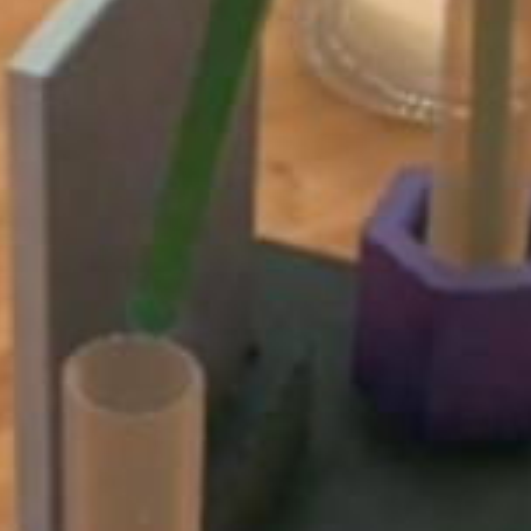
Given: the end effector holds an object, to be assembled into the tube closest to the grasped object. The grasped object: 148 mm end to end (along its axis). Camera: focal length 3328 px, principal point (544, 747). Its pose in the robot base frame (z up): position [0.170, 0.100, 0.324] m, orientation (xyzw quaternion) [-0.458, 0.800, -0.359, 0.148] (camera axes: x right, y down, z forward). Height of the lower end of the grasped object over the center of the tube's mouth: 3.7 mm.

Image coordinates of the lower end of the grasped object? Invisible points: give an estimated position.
(149, 328)

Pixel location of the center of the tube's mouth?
(133, 375)

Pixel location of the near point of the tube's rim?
(132, 413)

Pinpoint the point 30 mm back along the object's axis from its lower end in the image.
(218, 85)

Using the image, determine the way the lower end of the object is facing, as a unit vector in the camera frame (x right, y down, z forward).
[-0.28, 0.57, 0.77]

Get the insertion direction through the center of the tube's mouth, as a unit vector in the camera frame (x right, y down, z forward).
[-0.09, 0.71, 0.70]

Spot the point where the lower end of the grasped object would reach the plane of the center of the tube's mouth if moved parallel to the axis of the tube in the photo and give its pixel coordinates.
(148, 361)

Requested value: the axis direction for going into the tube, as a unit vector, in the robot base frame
[0.00, 0.00, -1.00]

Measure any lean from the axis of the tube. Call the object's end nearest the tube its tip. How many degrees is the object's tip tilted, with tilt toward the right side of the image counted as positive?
-10.5°

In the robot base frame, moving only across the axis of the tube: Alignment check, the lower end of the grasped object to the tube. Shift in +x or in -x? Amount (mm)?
-x, 1.2 mm

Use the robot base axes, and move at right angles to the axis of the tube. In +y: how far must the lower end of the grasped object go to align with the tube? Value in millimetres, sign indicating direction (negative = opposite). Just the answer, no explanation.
2.2

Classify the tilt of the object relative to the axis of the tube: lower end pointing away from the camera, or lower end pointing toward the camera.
away

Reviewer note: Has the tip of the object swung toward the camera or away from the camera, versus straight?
The tip has swung 9.5° away from the camera.

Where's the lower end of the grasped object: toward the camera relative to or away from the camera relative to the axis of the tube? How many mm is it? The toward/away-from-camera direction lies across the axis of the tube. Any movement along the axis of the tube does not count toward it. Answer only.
away, 2.1 mm

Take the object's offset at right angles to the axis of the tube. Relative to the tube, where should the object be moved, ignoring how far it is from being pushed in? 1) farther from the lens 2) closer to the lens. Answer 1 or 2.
2

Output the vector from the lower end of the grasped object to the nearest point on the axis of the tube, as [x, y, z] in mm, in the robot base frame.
[-1.2, 2.2, 0.0]

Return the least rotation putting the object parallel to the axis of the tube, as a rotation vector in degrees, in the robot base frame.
[-5, 13, 0]

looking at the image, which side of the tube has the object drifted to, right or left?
right

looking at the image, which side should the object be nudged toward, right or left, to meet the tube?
left
